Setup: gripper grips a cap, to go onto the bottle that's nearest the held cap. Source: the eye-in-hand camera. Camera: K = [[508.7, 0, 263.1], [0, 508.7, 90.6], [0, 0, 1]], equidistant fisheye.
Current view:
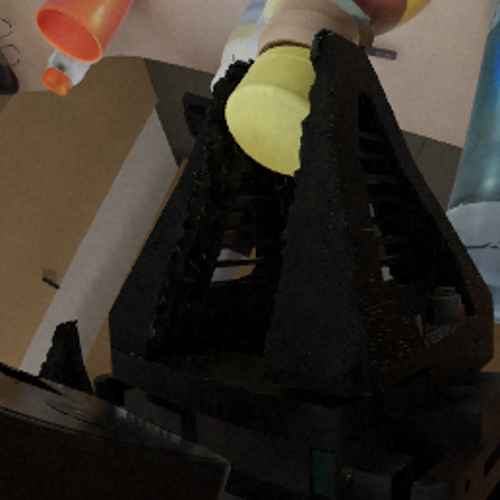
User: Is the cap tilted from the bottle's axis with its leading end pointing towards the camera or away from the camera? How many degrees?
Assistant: 10.9° away
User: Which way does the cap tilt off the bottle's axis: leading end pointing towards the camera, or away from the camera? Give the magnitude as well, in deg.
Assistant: 10.9° away
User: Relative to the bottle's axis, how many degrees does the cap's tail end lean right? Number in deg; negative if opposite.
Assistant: -7.9
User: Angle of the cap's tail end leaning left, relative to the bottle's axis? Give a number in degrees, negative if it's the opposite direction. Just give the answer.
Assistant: +7.9
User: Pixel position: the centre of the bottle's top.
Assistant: (300, 69)
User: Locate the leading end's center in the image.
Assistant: (304, 93)
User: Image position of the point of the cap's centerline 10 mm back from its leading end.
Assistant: (288, 118)
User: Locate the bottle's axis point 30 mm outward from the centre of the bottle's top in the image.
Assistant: (260, 165)
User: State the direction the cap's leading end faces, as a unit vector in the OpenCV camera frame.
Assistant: [0.44, -0.61, 0.66]
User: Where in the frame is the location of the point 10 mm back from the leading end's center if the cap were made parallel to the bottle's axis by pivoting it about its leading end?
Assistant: (291, 124)
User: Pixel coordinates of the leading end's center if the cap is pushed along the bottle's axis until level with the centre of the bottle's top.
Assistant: (310, 76)
